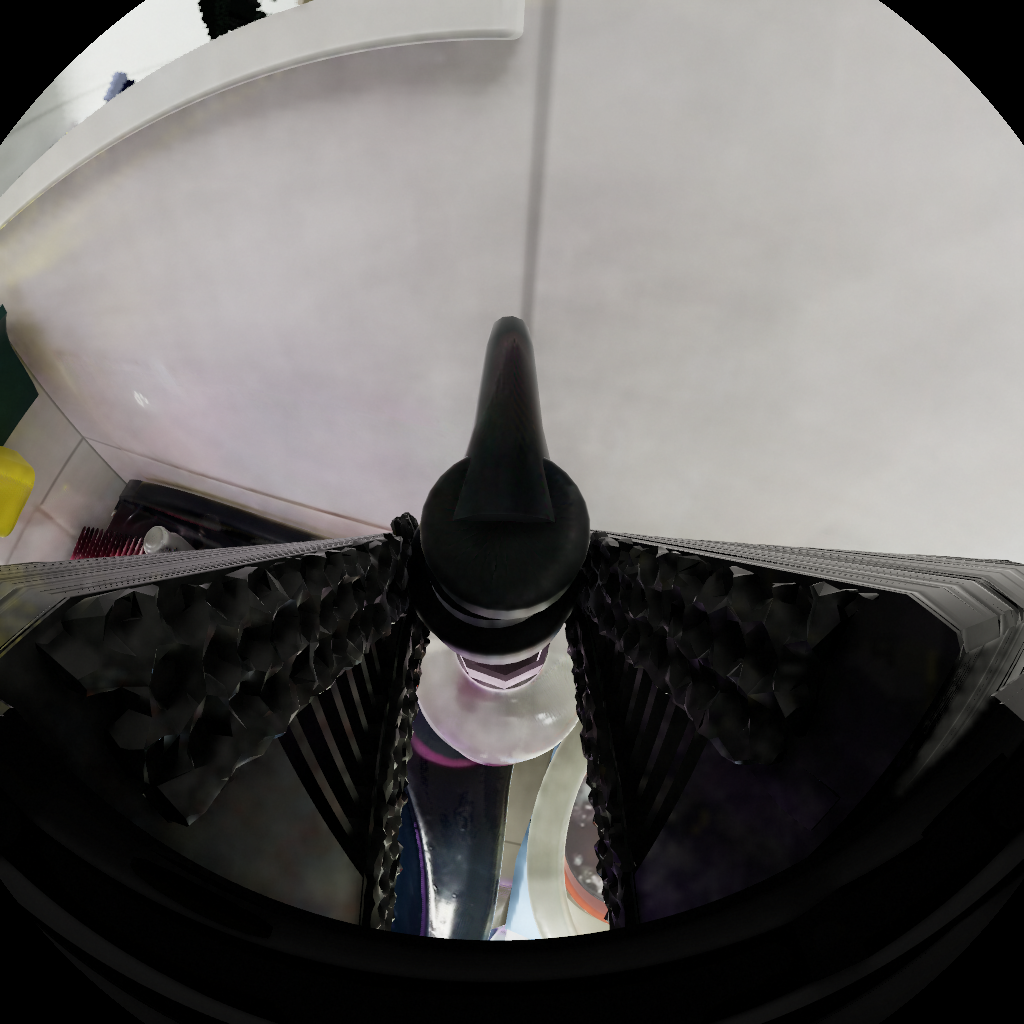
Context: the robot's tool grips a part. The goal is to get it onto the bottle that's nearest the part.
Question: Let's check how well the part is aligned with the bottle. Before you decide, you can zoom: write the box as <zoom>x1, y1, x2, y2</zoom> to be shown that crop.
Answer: <zoom>260, 330, 670, 740</zoom>
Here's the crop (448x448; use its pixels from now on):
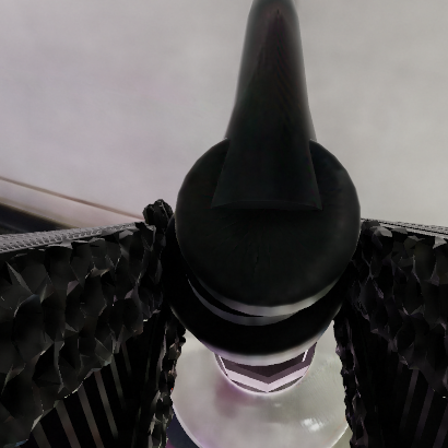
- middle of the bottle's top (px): (265, 327)
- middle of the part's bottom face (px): (257, 282)
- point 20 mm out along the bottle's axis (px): (267, 298)
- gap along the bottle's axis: 1.99 cm
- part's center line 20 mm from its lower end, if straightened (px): (258, 234)
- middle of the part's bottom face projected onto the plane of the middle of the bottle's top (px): (257, 313)
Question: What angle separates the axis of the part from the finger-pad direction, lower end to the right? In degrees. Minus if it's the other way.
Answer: 0
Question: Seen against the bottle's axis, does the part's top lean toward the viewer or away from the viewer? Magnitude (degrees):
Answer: 8° toward
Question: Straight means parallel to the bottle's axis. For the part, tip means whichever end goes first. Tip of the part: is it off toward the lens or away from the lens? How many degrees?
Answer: Away from the lens, 8°
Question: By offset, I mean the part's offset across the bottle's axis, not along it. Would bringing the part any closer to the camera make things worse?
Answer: No
